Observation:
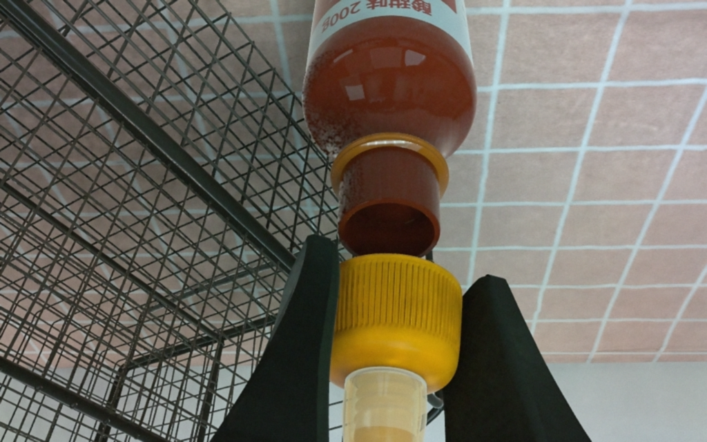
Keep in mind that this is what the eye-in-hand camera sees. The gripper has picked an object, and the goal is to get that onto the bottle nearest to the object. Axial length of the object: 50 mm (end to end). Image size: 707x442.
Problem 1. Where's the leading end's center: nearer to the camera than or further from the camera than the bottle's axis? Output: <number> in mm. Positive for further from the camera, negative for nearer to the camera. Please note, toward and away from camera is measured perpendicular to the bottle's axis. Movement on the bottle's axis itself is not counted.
5.9

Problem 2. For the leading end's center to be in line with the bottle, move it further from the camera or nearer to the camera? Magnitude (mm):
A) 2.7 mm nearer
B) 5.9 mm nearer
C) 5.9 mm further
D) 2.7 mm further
B

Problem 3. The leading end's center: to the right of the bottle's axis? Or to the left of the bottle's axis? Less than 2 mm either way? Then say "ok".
ok

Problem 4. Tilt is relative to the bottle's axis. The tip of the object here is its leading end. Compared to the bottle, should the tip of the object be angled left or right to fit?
Left.

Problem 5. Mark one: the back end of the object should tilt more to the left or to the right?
right

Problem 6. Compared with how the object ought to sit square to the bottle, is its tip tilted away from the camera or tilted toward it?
Toward it

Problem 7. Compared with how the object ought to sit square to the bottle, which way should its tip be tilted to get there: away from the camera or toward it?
Away from the camera
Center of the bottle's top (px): [388, 234]
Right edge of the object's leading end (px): [461, 294]
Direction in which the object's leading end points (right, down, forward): [0.07, -0.80, 0.60]
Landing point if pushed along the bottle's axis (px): [390, 250]
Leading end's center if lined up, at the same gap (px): [388, 276]
